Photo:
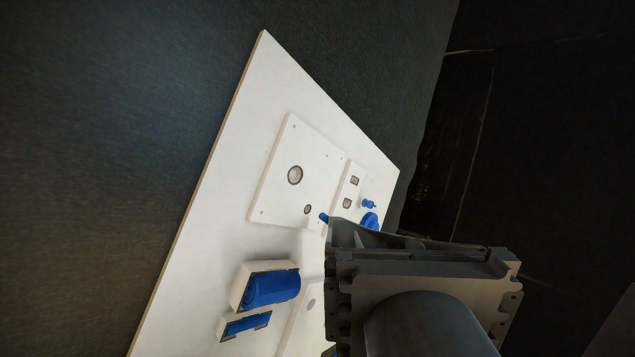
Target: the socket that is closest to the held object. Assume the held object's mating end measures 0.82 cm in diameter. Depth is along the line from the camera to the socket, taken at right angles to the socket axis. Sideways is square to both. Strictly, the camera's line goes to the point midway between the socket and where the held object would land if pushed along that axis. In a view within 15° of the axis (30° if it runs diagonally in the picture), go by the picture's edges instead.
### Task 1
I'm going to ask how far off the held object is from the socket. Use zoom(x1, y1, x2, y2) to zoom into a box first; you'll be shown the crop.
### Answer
zoom(260, 150, 360, 250)
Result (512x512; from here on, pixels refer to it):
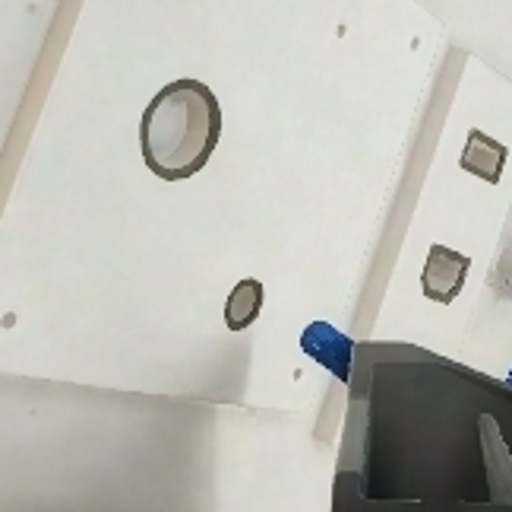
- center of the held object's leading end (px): x=315, y=336
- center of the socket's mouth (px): x=244, y=304
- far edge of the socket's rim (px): x=255, y=309
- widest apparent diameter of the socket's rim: 38 px
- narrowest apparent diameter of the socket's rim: 25 px
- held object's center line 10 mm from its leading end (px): x=342, y=356
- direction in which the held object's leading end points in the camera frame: [-0.56, -0.27, 0.79]
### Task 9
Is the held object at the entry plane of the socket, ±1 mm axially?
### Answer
no
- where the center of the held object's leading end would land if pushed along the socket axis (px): x=244, y=304
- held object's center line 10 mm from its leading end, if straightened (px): x=349, y=352
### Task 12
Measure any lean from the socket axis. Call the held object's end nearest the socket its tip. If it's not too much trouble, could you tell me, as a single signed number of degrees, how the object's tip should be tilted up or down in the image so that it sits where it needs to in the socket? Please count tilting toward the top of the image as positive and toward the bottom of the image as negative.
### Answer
-8°
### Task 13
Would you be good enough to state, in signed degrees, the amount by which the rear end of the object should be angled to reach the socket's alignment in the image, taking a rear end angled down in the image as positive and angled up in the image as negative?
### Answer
-8°
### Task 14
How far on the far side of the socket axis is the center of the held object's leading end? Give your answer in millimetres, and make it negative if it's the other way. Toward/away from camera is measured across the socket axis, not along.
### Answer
0.1
